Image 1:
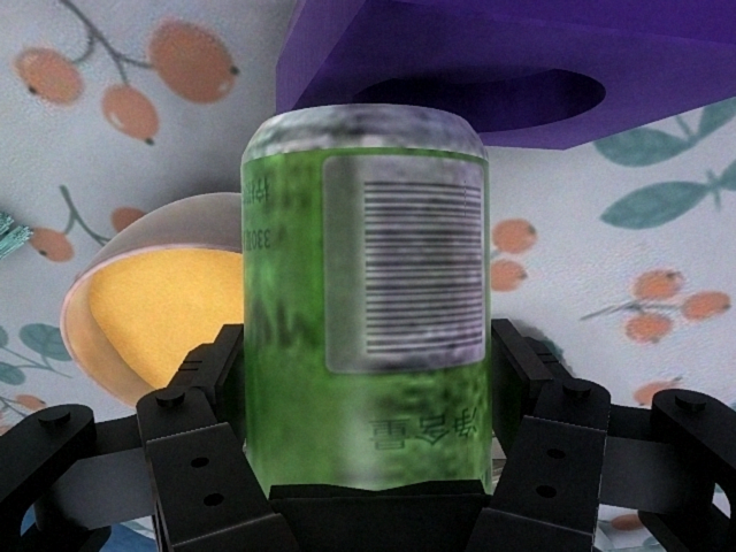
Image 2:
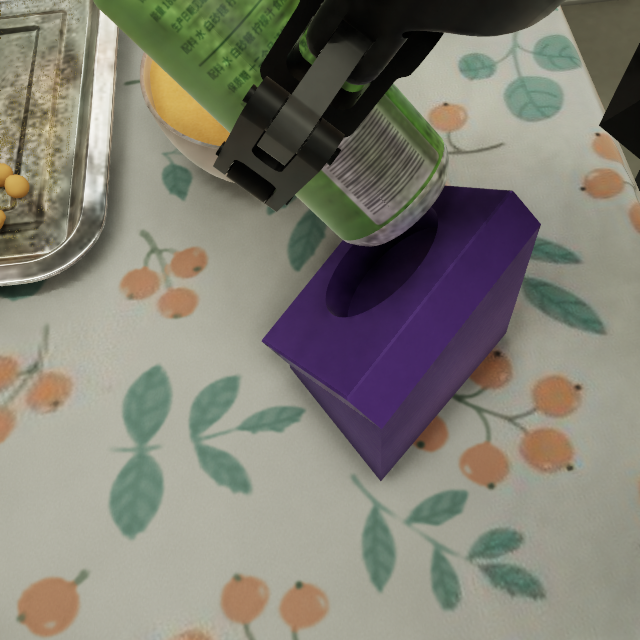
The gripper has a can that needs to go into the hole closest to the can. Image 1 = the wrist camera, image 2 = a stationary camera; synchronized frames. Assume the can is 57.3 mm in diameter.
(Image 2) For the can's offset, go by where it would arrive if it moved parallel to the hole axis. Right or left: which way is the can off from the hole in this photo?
It's off to the right.
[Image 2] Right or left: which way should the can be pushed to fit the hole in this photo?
It should be pushed to the left.
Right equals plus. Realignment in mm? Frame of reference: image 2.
-23.3 mm
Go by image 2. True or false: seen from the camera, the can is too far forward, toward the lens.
False
